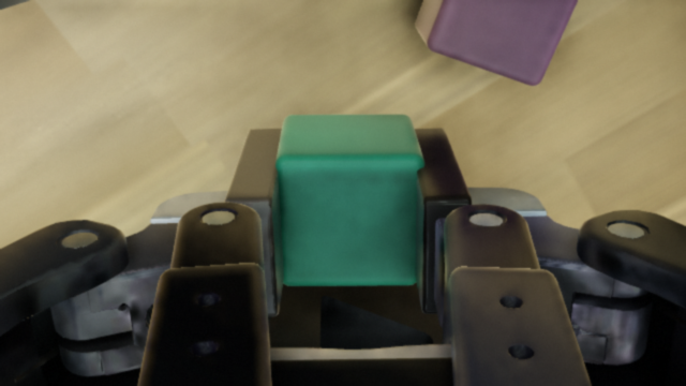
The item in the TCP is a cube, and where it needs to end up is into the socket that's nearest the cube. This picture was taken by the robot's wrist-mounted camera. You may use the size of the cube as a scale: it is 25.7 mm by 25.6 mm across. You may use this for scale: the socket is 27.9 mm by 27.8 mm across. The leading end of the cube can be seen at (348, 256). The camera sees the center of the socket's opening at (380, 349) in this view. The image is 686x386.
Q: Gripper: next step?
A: Tilt the cube's rear end 22° right and 8° away from the camera, pivoting on its leading end. Shift the cube 14.6 mm right and 6.4 mm away from the camera. Then push it straight in.

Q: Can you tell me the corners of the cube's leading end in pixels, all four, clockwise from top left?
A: (287, 227), (407, 226), (419, 289), (279, 290)

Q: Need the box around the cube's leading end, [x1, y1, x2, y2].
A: [279, 226, 419, 290]

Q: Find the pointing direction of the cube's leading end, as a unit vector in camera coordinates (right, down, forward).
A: [0.00, 0.91, 0.40]

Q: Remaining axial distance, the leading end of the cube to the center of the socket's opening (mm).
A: 18.5 mm

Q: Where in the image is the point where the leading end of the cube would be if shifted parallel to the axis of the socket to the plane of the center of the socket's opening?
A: (311, 329)
